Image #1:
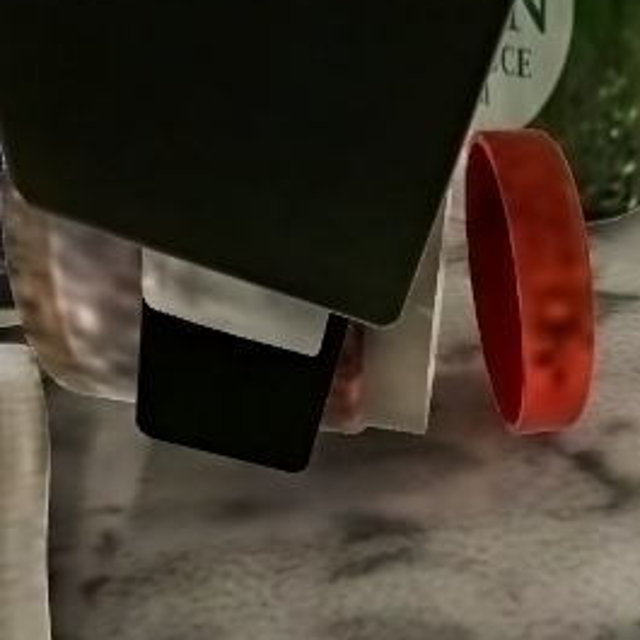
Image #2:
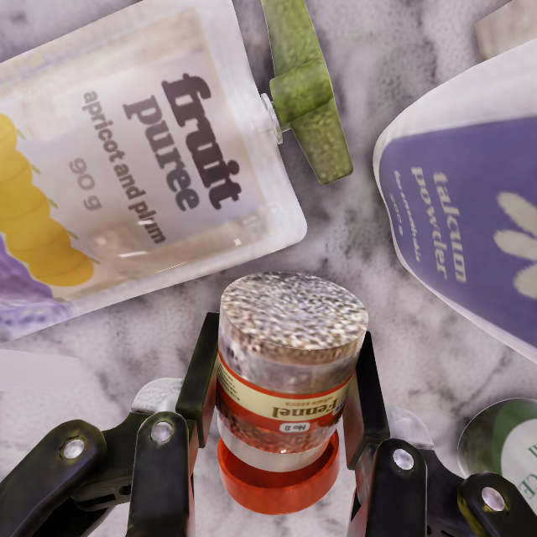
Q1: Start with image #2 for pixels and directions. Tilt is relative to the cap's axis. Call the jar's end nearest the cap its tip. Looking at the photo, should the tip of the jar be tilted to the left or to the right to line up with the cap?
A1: To the right.
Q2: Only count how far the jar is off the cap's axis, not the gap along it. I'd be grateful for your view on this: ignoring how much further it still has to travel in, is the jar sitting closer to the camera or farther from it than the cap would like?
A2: farther
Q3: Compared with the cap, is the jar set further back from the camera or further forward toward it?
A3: Further back
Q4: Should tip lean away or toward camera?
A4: toward
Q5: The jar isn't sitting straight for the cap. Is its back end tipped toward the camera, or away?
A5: Toward
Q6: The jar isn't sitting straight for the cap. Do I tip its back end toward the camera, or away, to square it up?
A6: Away
